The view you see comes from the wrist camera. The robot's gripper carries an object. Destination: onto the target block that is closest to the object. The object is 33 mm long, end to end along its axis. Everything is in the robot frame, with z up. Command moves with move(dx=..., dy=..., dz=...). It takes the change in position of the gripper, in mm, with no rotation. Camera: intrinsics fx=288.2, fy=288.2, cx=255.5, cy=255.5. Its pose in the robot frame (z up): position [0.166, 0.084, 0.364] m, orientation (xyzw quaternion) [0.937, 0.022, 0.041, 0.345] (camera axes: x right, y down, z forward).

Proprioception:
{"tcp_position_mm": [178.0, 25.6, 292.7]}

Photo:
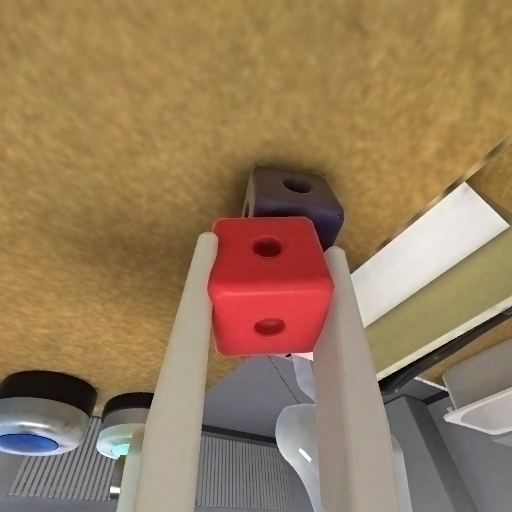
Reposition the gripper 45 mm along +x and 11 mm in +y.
move(dx=45.0, dy=11.0, dz=0.0)
